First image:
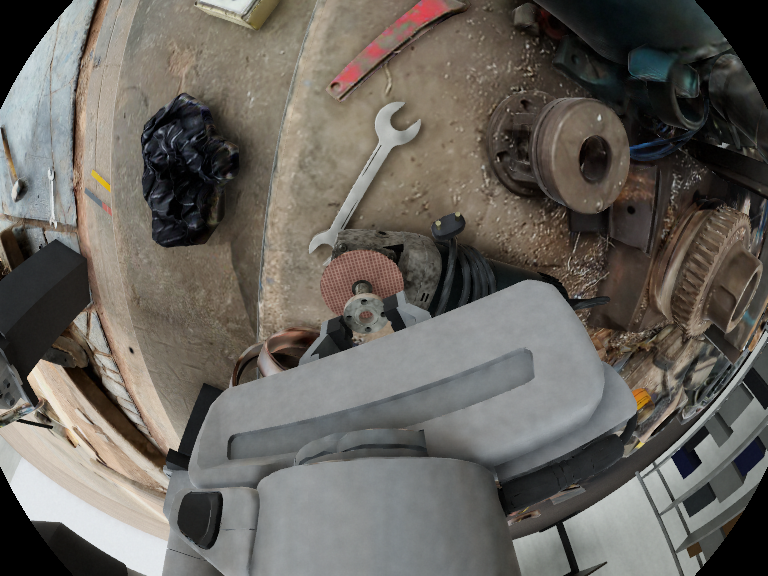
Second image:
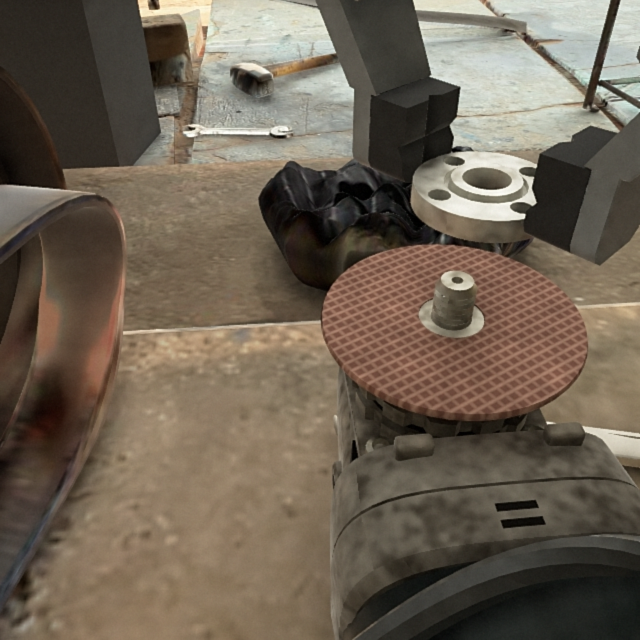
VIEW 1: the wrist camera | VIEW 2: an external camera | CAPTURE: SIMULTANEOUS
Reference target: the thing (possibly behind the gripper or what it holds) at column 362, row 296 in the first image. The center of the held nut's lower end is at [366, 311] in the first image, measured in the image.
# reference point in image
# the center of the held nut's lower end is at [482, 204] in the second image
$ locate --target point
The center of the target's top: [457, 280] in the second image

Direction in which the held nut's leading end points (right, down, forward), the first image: [-0.08, -0.53, 0.85]
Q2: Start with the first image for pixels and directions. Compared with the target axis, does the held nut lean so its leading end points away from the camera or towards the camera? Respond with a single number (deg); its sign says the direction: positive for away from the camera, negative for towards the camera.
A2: 0
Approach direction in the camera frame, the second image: [0.01, 0.77, 0.64]
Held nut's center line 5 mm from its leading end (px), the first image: [366, 316]
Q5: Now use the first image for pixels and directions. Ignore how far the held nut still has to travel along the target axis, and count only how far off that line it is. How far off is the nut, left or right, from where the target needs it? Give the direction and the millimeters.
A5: 2.1 mm right
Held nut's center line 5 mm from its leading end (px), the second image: [486, 182]
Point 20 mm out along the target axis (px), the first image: [363, 313]
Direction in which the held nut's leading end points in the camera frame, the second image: [0.01, 0.77, 0.64]
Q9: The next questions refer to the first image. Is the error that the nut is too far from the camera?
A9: No
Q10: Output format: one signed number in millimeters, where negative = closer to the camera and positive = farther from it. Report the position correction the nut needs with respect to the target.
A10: 1.6
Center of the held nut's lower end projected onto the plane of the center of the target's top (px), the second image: [467, 283]
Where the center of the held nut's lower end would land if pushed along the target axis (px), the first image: [365, 294]
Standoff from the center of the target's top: 20.7 mm
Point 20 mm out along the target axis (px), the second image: [470, 204]
